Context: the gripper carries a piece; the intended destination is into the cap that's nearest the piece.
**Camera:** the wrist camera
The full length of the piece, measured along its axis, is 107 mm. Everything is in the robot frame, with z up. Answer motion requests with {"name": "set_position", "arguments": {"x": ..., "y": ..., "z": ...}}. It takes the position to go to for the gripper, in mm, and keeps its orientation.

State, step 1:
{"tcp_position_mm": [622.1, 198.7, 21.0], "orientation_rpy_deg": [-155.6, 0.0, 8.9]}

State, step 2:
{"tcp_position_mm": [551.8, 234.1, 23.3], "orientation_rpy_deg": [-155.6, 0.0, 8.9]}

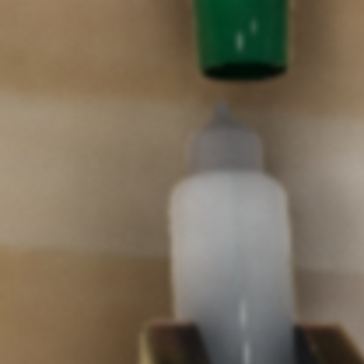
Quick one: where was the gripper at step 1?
[622.1, 198.7, 21.0]
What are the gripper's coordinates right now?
[551.8, 234.1, 23.3]
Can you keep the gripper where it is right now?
{"name": "set_position", "arguments": {"x": 551.8, "y": 234.1, "z": 23.3}}
